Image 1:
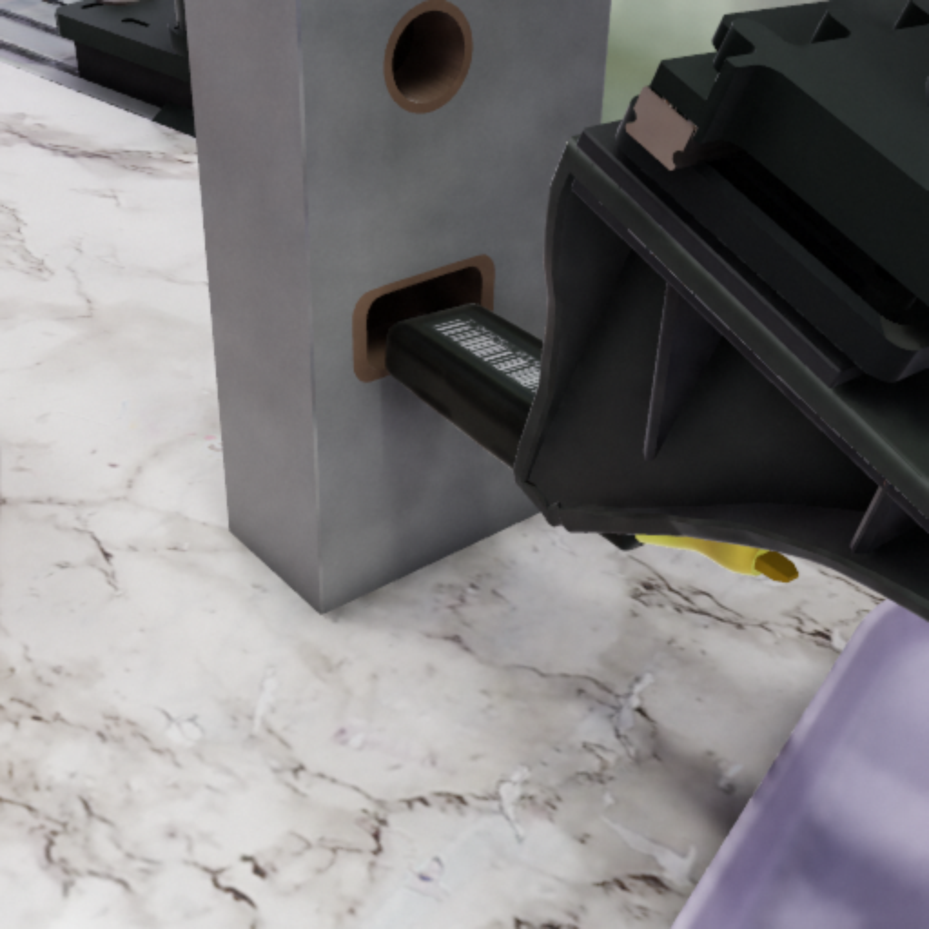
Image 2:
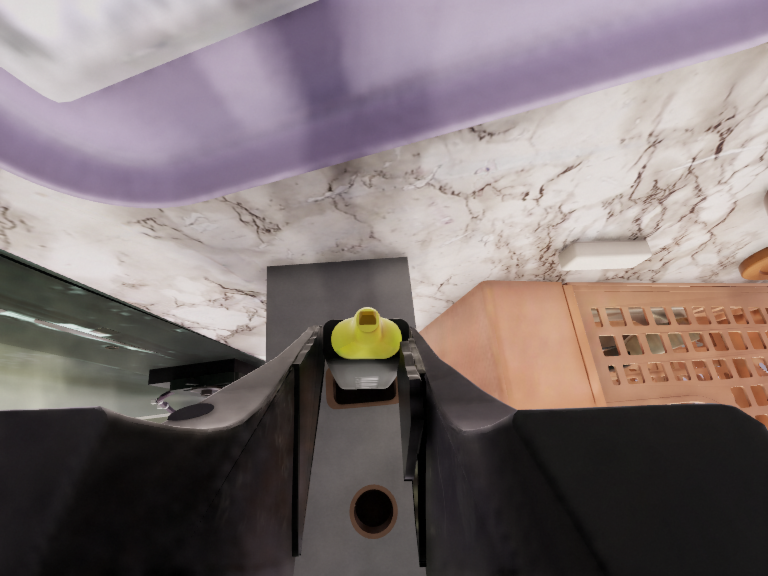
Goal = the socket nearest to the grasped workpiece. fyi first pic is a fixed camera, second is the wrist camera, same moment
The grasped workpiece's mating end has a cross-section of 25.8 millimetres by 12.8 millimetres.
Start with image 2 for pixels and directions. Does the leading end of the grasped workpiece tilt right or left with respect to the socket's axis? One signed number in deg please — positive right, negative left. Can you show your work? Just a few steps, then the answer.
Leading end at (364,376)
50 mm back along its center line: (365,354)
If it were straight, that would be at (362,355)
The difference has a component of 3.3 px right
At about 2.71 px/mm, that's 3.3 / 2.71 = 1.2 mm
Its tail end leans asin(1.2 / 50) = 1° that way, so its leading end points left
So: -1
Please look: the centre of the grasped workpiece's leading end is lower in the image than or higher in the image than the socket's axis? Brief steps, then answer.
Leading end at (364,376), socket at (364,384)
Gap along the axis ≈ 1.6 mm
Pushed straight in, it lands at (364,377)
Its miss has a component of 7.0 px up in the image
Scale that way ≈ 2.09 px/mm
Offset = 7.0 / 2.09 = 3.3 mm
So: higher
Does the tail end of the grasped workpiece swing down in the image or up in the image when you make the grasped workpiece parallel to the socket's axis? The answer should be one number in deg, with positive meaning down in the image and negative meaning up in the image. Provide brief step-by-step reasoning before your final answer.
Leading end at (364,376)
50 mm back along its center line: (365,354)
If it were straight, that would be at (362,355)
The difference has a component of 0.7 px up in the image
At about 2.68 px/mm, that's 0.7 / 2.68 = 0.3 mm
Its tail end leans asin(0.3 / 50) = 0° that way
So: 0
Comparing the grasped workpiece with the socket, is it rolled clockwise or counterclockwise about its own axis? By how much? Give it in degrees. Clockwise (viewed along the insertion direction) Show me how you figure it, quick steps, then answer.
Across its leading end, its midline runs from (339,377) to (389,376)
Matched to the socket, that would run from (339,378) to (389,374)
So it's rolled about 4° clockwise
So: 4° clockwise
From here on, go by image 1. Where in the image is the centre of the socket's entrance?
(425,317)
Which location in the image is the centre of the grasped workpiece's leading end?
(429,335)
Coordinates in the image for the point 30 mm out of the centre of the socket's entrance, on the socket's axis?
(519,375)
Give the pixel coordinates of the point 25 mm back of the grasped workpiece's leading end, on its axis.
(504,385)
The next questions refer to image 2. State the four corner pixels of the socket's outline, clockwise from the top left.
(332,369), (393,363), (397,399), (333,405)
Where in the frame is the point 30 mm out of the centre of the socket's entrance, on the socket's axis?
(363,374)
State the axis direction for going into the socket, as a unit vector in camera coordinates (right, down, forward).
[-0.03, 0.36, 0.93]
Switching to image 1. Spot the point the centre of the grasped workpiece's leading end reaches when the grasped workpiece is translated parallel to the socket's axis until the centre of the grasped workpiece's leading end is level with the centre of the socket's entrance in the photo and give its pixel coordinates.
(424,332)
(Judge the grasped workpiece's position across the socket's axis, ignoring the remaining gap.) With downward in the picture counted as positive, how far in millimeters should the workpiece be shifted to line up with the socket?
-2.8 mm
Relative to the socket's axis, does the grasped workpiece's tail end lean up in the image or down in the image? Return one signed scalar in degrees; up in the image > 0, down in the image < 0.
-1
